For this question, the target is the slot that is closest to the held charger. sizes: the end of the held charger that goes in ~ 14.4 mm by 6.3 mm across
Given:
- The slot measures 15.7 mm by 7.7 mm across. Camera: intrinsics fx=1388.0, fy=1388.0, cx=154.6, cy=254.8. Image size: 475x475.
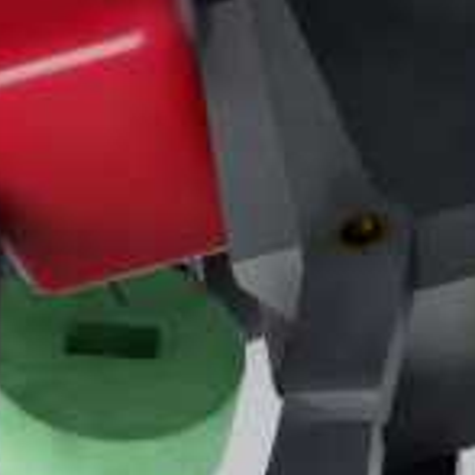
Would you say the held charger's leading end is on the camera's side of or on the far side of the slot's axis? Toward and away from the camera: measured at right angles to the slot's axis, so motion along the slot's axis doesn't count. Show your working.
Leading end at (161, 283), slot at (112, 340)
Gap along the axis ≈ 11.2 mm
Pushed straight in, it lands at (152, 332)
Its miss has a component of 13.9 px away from the camera
Scale that way ≈ 4.22 px/mm
Offset = 13.9 / 4.22 = 3.3 mm
Answer: Far side
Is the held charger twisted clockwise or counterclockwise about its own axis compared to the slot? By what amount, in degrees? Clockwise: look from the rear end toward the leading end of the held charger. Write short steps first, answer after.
Across its leading end, its midline runs from (119, 293) to (203, 272)
Matched to the slot, that would run from (119, 291) to (204, 274)
So it's rolled about 3° counterclockwise
Answer: Counterclockwise, 3 degrees
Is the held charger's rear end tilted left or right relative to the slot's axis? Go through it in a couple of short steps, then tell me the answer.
Leading end at (161, 283)
50 mm back along its center line: (54, 73)
If it were straight, that would be at (207, 15)
The difference has a component of 140.7 px left
At about 7.4 px/mm, that's 140.7 / 7.4 = 19.0 mm
Its rear end leans asin(19.0 / 50) = 22° that way, so its leading end points right
Answer: Left
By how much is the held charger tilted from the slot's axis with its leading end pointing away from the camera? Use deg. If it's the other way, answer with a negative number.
15
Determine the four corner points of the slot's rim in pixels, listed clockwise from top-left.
(65, 320), (159, 327), (161, 360), (64, 353)
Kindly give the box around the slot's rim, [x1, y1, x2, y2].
[64, 320, 161, 360]
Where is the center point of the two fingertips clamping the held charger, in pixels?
(94, 108)
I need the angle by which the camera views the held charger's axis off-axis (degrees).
39 degrees
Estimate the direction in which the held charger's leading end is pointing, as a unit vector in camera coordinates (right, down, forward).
[0.29, 0.57, 0.77]
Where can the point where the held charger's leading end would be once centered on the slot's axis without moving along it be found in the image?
(120, 290)
